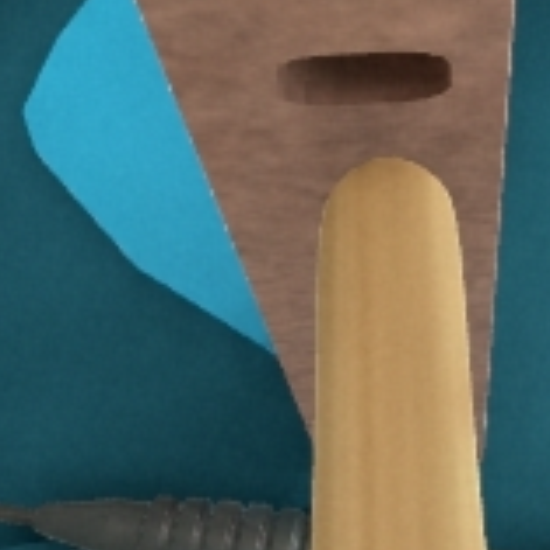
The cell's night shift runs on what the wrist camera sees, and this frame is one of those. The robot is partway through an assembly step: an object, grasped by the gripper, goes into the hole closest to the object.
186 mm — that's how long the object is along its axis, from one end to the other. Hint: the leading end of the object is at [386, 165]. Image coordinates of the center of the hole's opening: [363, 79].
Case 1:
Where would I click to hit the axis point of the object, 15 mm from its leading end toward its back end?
[392, 355]

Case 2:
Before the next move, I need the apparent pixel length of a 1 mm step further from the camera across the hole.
6.5

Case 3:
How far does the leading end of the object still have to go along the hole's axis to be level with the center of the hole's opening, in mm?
6 mm

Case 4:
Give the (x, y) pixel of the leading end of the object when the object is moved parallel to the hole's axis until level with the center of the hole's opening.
[385, 97]

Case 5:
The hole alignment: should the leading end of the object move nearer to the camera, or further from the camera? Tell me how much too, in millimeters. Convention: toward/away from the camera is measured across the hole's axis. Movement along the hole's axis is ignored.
3 mm nearer

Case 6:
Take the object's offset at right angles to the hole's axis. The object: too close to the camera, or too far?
Too far

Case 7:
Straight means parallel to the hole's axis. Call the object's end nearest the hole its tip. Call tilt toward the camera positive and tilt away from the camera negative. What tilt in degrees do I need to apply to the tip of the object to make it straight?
+8°

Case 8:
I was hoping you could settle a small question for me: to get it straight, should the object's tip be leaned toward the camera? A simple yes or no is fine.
Yes
